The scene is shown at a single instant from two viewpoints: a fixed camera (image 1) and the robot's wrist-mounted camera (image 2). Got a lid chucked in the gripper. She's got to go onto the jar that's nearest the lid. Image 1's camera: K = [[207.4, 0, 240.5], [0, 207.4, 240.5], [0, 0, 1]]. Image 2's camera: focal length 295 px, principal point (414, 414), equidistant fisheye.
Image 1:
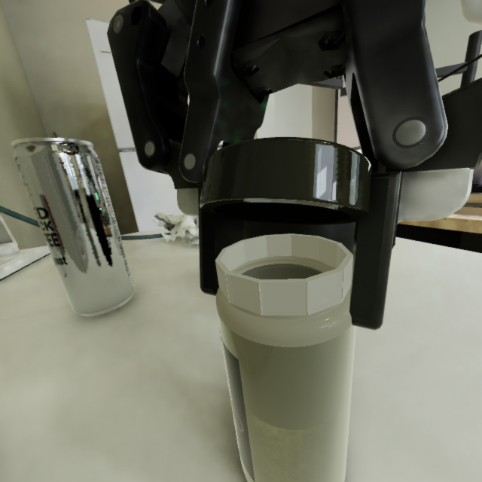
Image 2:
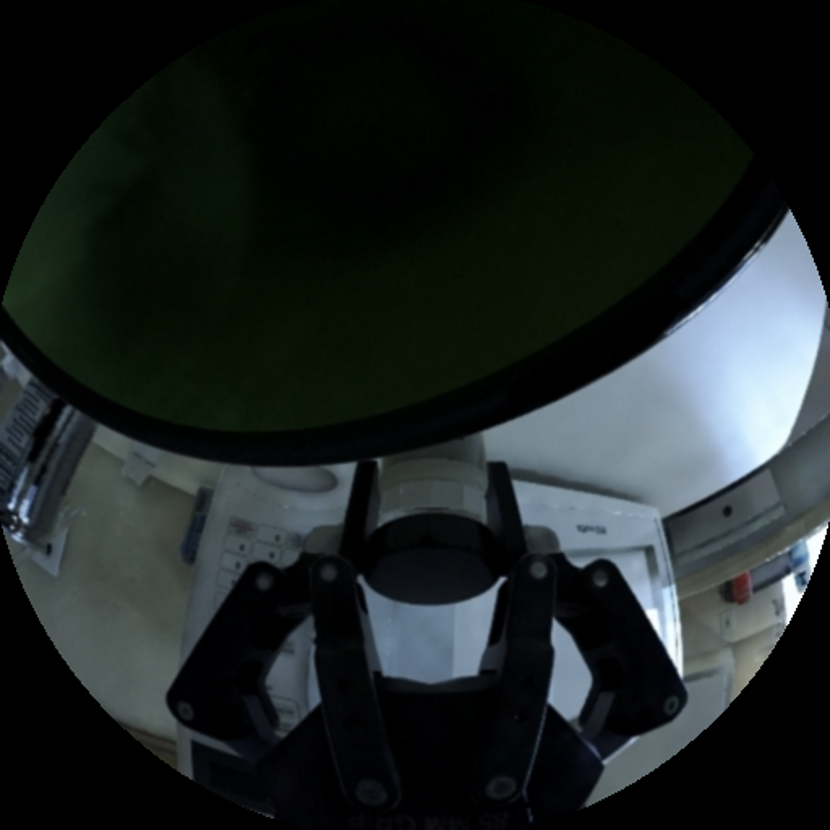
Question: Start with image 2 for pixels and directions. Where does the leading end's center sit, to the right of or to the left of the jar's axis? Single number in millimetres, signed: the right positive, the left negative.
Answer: 0

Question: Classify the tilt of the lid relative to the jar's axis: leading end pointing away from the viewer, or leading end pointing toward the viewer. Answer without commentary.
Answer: away

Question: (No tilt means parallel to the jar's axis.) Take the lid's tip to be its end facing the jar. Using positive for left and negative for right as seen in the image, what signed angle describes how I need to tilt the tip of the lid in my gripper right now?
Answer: -2°

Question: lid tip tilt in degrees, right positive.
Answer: -2

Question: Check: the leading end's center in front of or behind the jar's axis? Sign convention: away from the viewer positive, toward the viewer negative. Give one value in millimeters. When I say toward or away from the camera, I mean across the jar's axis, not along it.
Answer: -1
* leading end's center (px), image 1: (278, 215)
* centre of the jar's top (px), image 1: (279, 251)
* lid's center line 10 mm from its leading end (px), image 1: (280, 181)
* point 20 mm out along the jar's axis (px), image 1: (276, 182)
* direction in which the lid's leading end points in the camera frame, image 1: [-0.08, 1.00, -0.01]
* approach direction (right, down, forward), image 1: [0.10, 0.95, 0.29]
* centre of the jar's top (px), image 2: (432, 523)
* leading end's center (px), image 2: (431, 552)
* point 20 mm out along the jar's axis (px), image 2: (431, 578)
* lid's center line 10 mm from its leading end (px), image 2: (432, 577)
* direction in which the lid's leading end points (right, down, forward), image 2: [0.02, -0.52, 0.85]
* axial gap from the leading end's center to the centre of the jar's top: 11 mm
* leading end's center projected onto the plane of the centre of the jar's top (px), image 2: (432, 523)
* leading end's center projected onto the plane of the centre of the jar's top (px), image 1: (279, 250)
